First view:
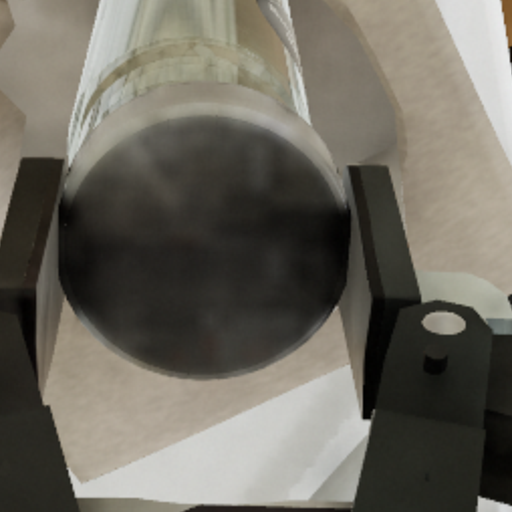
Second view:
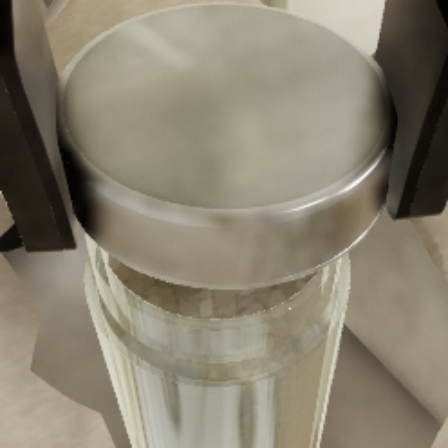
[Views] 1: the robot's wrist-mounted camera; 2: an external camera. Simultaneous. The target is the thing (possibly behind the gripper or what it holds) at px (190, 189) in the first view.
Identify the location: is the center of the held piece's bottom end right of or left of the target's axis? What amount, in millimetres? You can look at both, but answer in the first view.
2.2 mm right
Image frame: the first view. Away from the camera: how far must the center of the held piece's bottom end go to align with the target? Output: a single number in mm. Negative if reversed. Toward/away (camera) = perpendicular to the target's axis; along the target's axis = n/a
0.4
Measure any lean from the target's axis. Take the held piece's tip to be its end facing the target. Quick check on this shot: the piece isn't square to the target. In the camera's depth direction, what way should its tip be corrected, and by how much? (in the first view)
Toward the camera, 7.5°
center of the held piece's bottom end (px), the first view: [203, 217]
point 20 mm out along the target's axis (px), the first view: [188, 251]
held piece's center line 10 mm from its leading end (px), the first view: [204, 242]
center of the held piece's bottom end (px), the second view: [230, 169]
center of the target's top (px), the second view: [217, 217]
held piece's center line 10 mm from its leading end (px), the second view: [228, 113]
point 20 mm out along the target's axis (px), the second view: [212, 125]
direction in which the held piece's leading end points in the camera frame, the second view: [-0.08, 0.61, 0.78]
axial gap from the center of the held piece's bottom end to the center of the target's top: 10.2 mm
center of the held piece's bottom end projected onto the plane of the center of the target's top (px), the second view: [231, 213]
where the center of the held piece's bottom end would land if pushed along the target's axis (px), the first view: [203, 187]
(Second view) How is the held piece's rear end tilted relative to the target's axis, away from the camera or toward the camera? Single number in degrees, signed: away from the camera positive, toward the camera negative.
7.5
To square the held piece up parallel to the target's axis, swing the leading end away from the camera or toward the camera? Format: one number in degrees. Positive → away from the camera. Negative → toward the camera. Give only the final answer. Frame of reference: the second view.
7.5
